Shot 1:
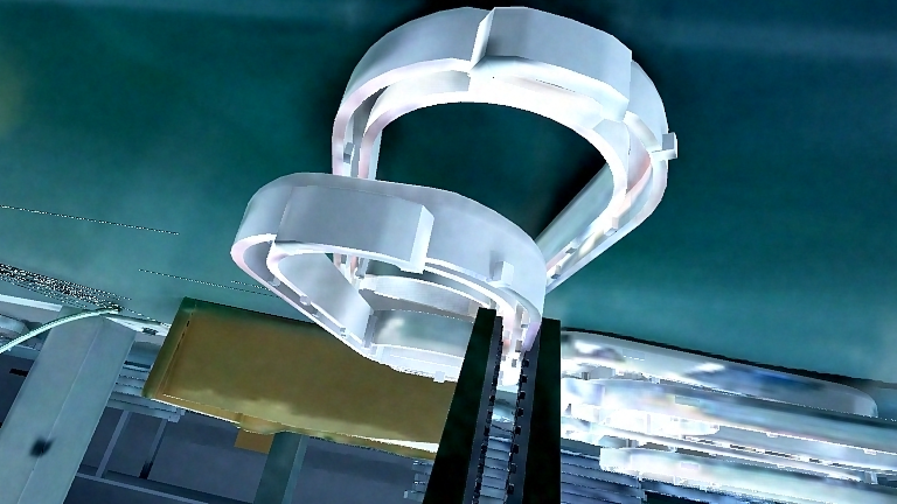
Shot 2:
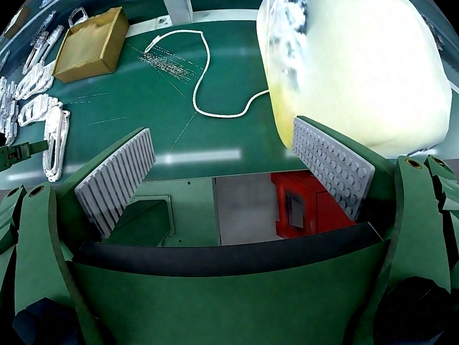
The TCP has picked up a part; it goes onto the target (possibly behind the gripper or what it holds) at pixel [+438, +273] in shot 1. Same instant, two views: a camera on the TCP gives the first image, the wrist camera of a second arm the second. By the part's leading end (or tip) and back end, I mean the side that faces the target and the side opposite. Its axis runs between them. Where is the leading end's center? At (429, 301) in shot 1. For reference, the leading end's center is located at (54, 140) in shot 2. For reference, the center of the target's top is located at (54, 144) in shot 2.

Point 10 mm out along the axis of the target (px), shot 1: (432, 305)
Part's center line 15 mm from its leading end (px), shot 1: (419, 348)
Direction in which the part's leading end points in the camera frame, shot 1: [0.19, -0.92, 0.34]
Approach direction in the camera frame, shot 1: [0.19, -0.90, 0.40]
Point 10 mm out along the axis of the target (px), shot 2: (52, 144)
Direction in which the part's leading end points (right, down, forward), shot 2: [-0.02, 0.01, 1.00]
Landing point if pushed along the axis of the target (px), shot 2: (55, 140)
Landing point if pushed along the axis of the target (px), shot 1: (433, 285)
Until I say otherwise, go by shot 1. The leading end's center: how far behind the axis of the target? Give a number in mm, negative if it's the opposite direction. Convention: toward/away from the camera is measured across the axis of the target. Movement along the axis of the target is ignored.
11
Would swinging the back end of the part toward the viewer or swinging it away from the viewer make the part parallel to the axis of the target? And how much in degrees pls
Toward, 3.6 degrees
